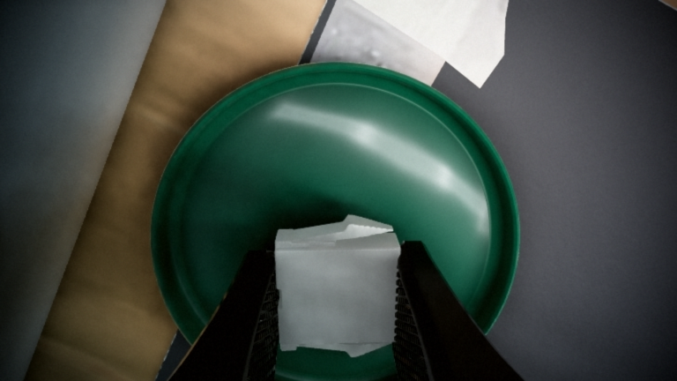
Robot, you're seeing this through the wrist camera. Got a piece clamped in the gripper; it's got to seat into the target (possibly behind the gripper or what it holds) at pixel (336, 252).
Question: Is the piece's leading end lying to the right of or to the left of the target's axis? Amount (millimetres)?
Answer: right, 0.3 mm
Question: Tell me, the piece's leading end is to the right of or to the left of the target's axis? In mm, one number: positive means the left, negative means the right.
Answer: -0.3
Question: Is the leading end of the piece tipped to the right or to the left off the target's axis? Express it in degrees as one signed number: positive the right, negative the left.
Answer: 0
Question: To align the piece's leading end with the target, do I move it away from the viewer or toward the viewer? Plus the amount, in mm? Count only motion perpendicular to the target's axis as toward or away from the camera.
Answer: toward, 4.1 mm
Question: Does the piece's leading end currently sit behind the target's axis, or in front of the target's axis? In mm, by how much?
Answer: behind, 4.1 mm
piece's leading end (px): x=338, y=278
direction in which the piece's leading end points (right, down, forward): [-0.02, -0.27, 0.96]
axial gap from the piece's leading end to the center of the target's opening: 6.0 mm
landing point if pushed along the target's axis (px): x=337, y=268
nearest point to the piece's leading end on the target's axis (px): x=336, y=262
